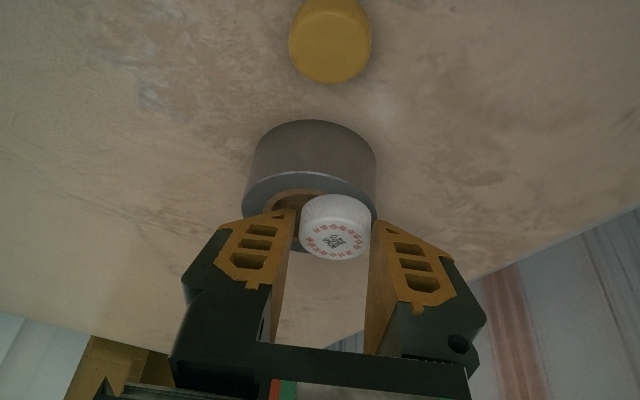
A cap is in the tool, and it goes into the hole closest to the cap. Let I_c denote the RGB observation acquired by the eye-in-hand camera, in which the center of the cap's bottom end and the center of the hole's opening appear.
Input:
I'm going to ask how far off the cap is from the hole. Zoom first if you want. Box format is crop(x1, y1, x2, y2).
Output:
crop(250, 120, 500, 370)
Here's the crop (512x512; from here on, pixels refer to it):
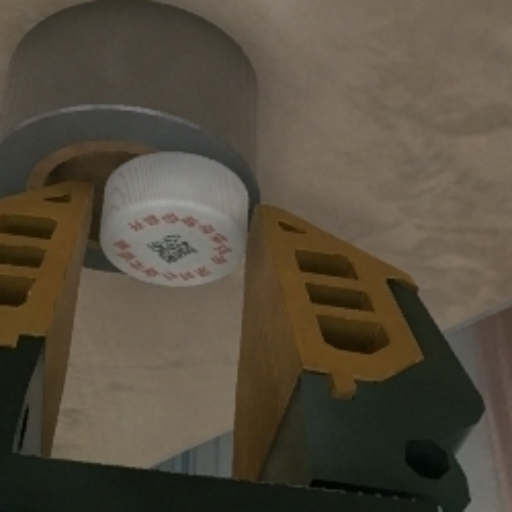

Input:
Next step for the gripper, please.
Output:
Move the cap 12 mm to the left and 4 mm away from the viewer. Then slide it straight in.

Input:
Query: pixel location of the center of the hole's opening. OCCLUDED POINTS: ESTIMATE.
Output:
(119,201)

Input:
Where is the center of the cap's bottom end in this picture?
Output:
(176,198)

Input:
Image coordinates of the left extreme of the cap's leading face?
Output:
(104,191)

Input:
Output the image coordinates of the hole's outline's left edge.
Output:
(41,194)

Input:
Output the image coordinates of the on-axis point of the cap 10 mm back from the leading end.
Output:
(173,237)

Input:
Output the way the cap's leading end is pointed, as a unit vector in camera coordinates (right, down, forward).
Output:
[0.09, -0.76, 0.65]

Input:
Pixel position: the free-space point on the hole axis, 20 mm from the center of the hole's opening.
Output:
(110,281)

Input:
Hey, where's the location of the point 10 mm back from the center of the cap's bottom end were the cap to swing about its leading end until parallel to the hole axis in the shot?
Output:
(173,237)

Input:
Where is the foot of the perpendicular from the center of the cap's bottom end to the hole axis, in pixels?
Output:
(119,203)

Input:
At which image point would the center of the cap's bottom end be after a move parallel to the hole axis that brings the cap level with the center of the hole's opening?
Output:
(176,196)

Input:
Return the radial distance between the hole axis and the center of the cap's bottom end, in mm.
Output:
13
